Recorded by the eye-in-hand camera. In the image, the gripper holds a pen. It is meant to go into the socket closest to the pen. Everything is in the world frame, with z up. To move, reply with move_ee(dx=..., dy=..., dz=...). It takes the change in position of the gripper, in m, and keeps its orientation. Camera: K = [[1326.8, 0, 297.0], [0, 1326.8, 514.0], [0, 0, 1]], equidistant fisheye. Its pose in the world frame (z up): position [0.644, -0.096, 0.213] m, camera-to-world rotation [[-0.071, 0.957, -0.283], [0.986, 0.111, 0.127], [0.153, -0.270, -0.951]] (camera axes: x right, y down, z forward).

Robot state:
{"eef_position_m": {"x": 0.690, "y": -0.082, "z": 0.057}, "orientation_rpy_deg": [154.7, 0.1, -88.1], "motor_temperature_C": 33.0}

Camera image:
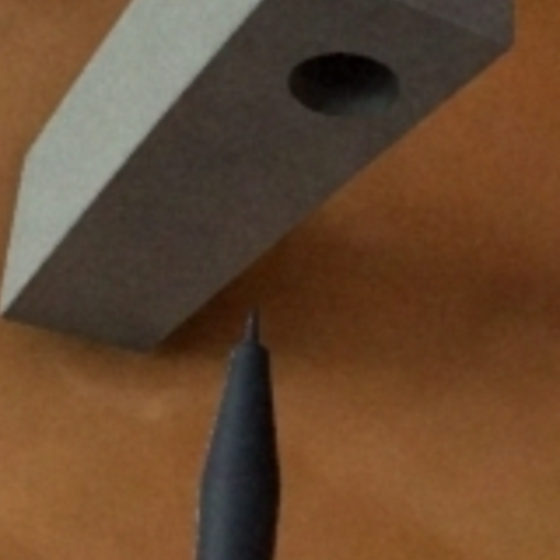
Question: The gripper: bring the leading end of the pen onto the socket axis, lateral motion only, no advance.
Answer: move_ee(dx=0.000, dy=0.007, dz=0.008)
